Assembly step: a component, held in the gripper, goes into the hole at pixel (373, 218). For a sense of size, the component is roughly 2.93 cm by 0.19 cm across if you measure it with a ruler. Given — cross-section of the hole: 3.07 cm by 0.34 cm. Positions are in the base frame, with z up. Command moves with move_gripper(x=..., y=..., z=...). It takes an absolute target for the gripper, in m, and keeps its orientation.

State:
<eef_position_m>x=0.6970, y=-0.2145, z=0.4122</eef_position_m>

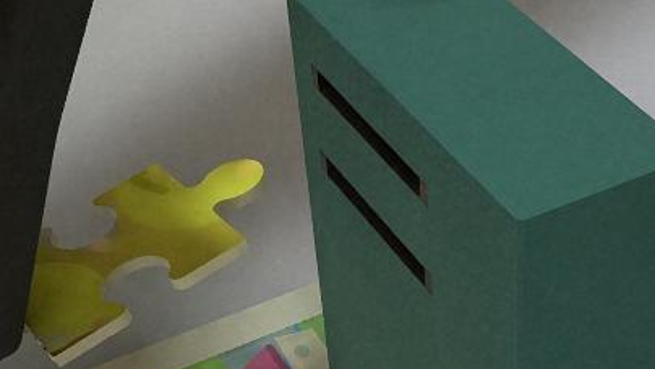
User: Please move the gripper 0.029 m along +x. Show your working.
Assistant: Now at x=0.6970, y=-0.2145, z=0.4122
Move by x=0.0290, y=0.0000, z=0.0000
x: 0.6970 + 0.0290 = 0.7260
y: -0.2145 + 0.0000 = -0.2145
z: 0.4122 + 0.0000 = 0.4122
Final answer: move_gripper(x=0.7260, y=-0.2145, z=0.4122)
